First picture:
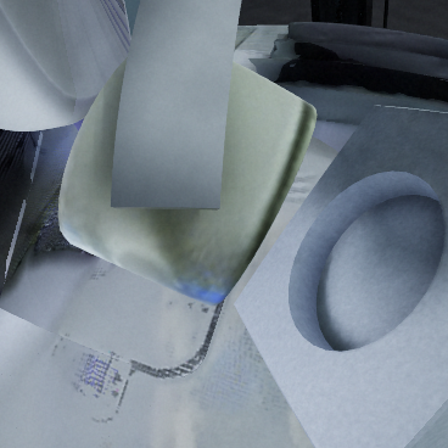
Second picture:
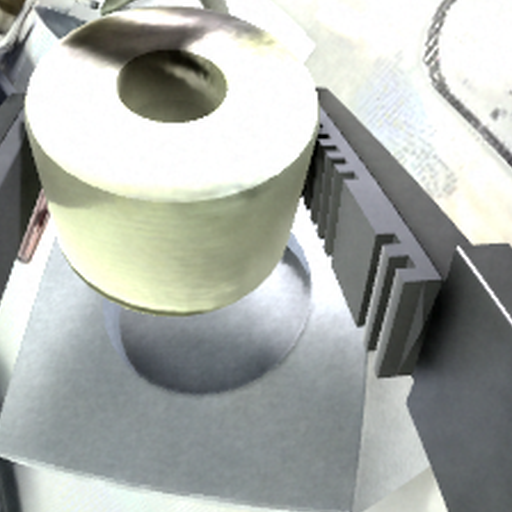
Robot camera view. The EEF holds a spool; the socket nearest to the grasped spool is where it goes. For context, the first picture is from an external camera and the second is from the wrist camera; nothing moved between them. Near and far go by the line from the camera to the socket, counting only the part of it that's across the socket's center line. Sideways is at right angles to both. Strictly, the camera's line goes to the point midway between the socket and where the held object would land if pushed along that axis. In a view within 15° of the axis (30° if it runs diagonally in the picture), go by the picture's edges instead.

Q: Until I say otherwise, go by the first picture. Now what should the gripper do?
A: Swing the spool's tail end 6.3 deg up in the image and 14.2 deg towards the camera, pivoting on its leading end. Shift the spool 3 mm up in the image. Then slide it straight in.
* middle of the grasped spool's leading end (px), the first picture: (259, 204)
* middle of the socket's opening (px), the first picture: (356, 253)
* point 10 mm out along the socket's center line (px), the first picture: (327, 232)
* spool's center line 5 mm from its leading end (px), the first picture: (235, 192)
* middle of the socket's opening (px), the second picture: (203, 290)
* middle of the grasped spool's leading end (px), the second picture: (172, 212)
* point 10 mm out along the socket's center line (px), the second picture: (193, 269)
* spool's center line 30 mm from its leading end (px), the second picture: (172, 83)
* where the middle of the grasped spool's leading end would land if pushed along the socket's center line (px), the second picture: (205, 277)
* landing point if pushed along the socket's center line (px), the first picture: (349, 263)
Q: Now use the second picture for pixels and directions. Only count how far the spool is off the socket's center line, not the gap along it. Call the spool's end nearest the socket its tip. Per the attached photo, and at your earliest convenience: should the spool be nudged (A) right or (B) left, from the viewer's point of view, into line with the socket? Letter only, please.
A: B
